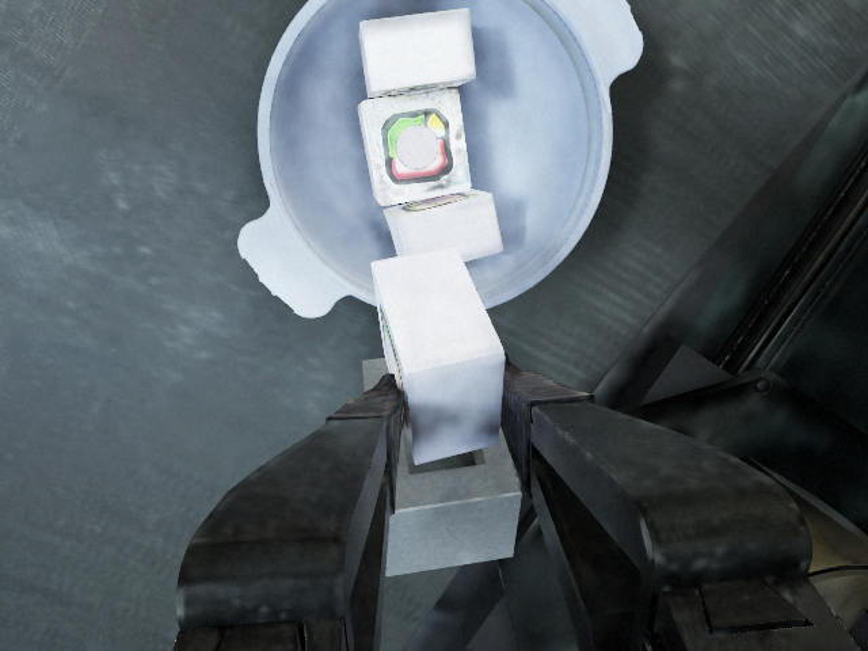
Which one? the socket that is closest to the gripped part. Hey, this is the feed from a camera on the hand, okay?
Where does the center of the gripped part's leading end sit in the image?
(437, 398)
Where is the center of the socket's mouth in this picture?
(437, 417)
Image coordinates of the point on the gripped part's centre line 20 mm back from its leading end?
(435, 350)
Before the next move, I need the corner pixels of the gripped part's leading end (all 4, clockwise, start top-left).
(384, 355), (456, 339), (498, 447), (415, 468)
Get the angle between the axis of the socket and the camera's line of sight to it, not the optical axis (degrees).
38
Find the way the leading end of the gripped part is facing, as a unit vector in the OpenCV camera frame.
[0.04, 0.68, 0.73]
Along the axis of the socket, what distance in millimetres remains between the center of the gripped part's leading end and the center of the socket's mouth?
32.6 mm
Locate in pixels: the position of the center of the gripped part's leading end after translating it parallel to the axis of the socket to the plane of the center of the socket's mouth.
(439, 465)
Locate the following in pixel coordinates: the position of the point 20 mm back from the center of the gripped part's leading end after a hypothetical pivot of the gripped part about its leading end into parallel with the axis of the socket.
(436, 346)
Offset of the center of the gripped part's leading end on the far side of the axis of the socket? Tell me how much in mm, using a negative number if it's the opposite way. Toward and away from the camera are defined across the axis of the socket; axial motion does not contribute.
-18.9
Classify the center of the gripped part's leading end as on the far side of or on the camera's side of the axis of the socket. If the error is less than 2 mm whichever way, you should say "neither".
Camera's side
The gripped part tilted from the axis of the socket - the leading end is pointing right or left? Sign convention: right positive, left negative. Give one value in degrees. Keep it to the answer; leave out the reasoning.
1
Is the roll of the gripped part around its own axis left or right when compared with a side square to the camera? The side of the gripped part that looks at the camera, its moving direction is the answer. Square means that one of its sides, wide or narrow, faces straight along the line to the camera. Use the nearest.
Right
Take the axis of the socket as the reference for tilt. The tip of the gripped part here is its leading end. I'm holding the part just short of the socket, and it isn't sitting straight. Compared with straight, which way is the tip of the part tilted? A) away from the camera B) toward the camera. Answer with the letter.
A
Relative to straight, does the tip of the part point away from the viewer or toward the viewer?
away
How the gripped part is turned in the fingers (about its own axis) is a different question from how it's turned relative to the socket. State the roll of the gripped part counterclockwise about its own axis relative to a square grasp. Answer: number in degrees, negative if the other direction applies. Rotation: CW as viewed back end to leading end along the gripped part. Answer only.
11
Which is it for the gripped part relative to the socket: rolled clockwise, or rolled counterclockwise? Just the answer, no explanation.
Counterclockwise
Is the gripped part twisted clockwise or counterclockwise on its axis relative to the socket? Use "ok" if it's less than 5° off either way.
Counterclockwise
